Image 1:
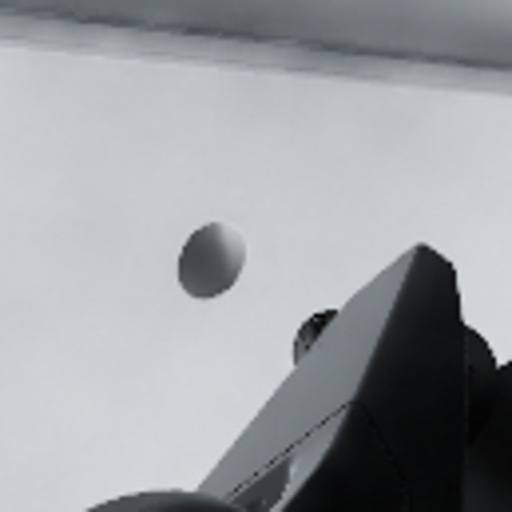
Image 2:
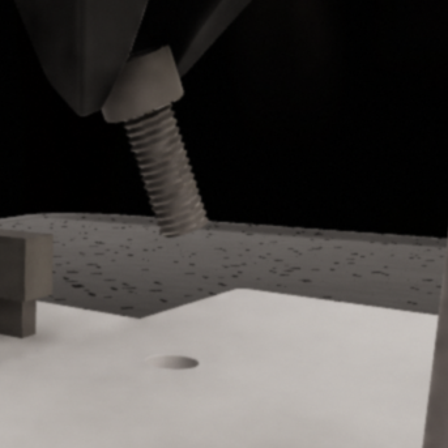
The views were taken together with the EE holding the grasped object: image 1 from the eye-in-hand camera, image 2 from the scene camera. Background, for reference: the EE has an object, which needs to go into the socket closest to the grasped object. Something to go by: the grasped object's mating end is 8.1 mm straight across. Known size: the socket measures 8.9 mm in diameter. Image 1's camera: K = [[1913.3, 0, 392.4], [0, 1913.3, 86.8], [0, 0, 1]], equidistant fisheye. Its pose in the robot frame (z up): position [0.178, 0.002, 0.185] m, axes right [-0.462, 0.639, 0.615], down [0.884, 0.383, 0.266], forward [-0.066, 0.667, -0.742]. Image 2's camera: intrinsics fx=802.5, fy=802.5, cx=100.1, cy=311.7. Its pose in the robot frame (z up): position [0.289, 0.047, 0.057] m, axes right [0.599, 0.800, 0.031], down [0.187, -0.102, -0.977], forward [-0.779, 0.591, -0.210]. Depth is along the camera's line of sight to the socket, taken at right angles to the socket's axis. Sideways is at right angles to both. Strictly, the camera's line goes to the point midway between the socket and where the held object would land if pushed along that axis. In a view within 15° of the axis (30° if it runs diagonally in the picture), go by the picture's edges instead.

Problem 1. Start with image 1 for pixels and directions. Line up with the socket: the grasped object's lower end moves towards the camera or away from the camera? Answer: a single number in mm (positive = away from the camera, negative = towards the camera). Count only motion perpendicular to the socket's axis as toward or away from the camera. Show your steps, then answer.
Image 1: leading end at (327,348), socket at (212,260)
Image 2: leading end at (184,227), socket at (172,361)
Let g be the gap along the axis, d the offset away from image 1's camera, and s the offset downward in image 1
s ≈ 1.6 mm
In image 1 it looks 14.7 mm out along the axis: 0.64 g + 0.77 d = 14.7
In image 2 it looks 21.9 mm out along the axis: 0.96 g + 0.16 d - 0.21 s = 21.9
Solving: g = 23.2 mm, d = -0.2 mm
Final answer: 0.2
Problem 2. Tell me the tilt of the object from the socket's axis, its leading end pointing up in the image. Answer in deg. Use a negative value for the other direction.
-4
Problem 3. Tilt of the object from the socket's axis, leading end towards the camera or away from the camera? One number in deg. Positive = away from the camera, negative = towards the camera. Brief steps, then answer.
Leading end at (327,348)
10 mm back along its center line: (363,361)
If it were straight, that would be at (387,385)
The difference has a component of 27.1 px towards the camera
At about 7.12 px/mm, that's 27.1 / 7.12 = 3.8 mm
Its tail end leans asin(3.8 / 10) = 22° that way, so its leading end points away from the camera
Final answer: 22
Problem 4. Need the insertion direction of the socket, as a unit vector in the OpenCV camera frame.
[-0.62, -0.27, 0.74]
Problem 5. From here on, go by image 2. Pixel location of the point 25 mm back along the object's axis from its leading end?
(135,78)
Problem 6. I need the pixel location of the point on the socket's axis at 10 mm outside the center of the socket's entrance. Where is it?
(174,304)
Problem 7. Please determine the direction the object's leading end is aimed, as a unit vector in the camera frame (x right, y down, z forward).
[0.34, 0.88, 0.33]
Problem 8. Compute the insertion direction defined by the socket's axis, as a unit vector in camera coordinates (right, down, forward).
[-0.03, 0.98, 0.21]
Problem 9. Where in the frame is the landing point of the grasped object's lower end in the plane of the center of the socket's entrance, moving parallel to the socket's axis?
(177,363)
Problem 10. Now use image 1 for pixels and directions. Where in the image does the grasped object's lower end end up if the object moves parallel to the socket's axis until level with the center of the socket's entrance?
(205,272)
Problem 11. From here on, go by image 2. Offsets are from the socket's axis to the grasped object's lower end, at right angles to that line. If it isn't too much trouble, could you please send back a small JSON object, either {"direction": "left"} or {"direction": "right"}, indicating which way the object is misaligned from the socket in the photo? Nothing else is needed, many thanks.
{"direction": "right"}
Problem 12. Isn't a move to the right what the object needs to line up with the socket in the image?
No
